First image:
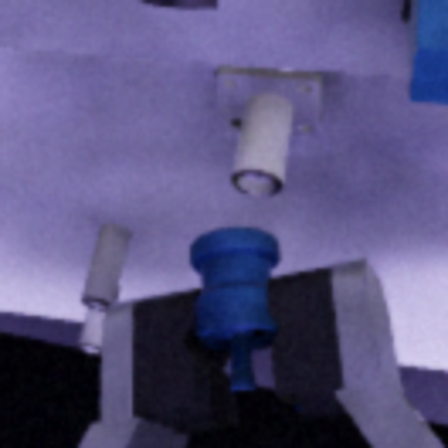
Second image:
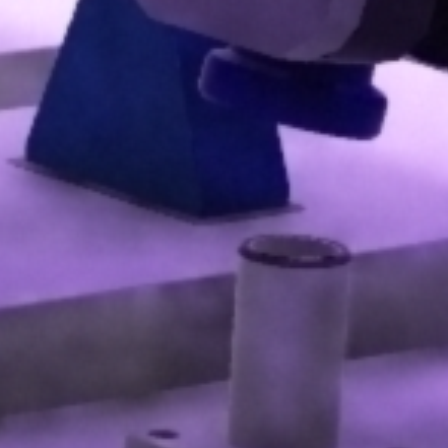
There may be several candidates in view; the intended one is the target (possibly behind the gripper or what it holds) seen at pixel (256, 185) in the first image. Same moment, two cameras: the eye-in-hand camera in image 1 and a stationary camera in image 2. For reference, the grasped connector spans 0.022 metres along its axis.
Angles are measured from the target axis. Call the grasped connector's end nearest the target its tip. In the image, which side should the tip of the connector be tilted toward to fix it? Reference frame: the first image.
Right

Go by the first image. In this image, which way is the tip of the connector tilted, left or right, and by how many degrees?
Left, 12 degrees

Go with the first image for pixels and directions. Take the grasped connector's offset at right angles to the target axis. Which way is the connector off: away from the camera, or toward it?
away

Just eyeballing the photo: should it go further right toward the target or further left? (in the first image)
It should go further right.

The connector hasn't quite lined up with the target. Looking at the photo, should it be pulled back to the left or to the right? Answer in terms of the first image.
It should be pulled back to the right.
